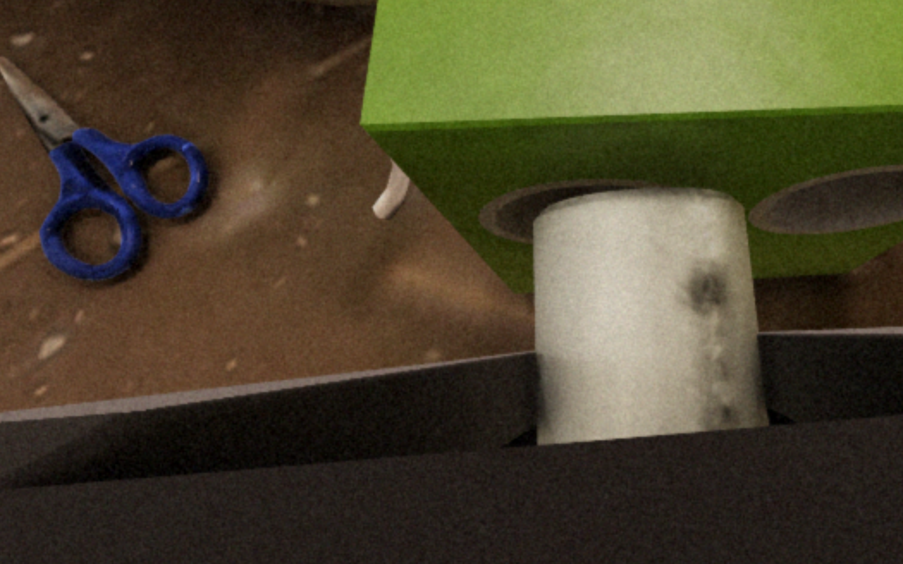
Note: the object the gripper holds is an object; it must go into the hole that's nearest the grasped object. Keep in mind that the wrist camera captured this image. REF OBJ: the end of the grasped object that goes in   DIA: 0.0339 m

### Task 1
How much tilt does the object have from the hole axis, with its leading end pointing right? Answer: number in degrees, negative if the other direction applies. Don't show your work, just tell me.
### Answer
0
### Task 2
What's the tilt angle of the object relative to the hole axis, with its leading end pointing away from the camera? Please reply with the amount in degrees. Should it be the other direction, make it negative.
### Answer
-8
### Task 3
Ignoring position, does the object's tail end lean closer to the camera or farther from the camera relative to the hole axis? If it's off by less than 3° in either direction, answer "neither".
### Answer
farther
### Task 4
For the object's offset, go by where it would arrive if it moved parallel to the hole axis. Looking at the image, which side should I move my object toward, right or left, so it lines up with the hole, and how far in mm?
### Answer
Left, 8 mm
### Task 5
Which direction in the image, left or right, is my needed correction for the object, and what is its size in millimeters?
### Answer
Left, 8 mm
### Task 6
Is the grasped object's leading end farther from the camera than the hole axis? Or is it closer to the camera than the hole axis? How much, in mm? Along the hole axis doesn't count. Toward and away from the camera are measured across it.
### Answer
closer, 14 mm
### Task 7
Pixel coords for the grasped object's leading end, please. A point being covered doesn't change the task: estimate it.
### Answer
[638, 209]
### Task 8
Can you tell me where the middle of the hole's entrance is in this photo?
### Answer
[591, 218]
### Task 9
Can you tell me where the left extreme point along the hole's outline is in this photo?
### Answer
[497, 223]
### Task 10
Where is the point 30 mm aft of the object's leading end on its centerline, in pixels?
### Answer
[652, 405]
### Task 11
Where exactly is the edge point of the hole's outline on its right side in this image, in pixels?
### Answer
[684, 213]
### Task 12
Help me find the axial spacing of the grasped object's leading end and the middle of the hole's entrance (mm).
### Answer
3 mm
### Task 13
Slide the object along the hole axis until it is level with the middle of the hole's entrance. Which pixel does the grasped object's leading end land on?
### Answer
[637, 191]
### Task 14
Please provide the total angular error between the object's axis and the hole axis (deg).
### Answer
8°
